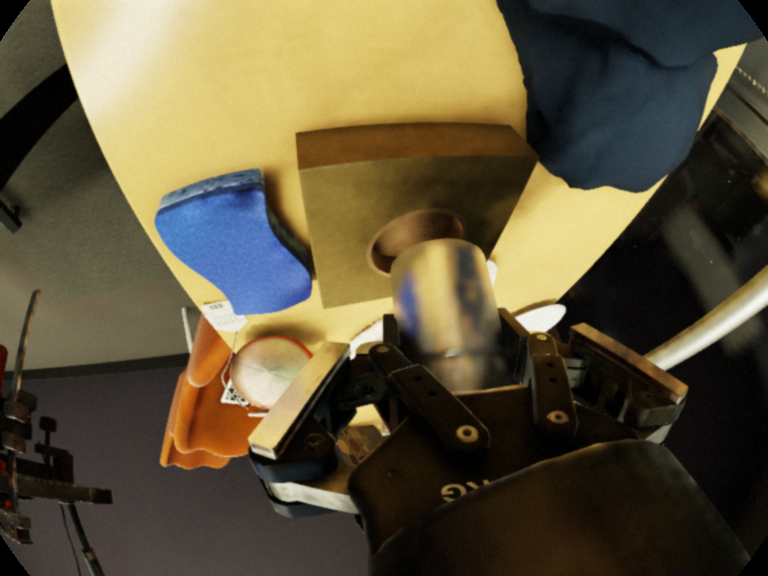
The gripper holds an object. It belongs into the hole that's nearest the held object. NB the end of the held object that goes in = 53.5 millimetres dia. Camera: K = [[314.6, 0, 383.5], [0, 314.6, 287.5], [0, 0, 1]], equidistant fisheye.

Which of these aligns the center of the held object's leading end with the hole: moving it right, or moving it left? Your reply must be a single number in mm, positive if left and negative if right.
7.0
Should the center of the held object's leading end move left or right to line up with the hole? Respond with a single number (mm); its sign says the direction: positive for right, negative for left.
-7.0
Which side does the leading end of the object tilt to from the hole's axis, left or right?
right
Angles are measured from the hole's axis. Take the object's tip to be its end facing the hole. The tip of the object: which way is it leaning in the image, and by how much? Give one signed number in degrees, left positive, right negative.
-11°
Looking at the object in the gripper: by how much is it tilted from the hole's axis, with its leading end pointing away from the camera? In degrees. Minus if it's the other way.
-5
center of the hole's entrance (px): (418, 246)
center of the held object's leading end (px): (436, 259)
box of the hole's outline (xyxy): [371, 212, 462, 274]
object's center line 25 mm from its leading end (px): (443, 301)
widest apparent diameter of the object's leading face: 86 px
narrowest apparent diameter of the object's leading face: 39 px
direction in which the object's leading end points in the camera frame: [-0.08, -0.92, 0.38]
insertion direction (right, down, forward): [-0.24, -0.83, 0.50]
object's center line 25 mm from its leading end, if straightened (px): (452, 297)
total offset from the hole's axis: 7.1 mm
